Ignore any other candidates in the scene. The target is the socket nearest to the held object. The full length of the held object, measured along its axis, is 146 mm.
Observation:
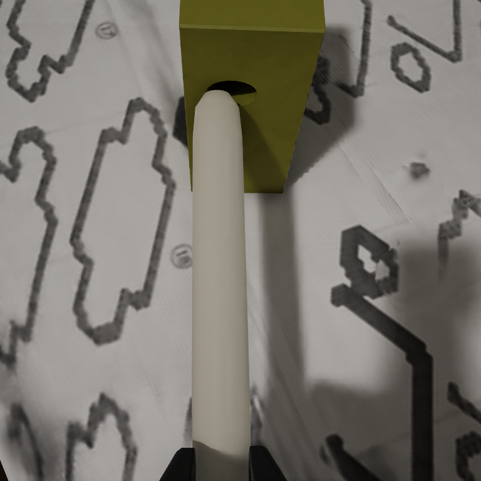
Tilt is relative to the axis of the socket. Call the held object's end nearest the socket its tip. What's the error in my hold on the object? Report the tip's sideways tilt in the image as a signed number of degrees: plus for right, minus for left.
-2°
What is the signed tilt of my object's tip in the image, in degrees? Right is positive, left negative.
-2°
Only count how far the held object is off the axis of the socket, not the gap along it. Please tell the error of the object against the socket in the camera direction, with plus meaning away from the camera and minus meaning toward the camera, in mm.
-2 mm
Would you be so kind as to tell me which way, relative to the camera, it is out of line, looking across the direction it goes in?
Toward the camera
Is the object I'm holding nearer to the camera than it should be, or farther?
It's nearer than it should be.
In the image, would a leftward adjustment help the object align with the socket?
No
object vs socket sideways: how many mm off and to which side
4 mm, left
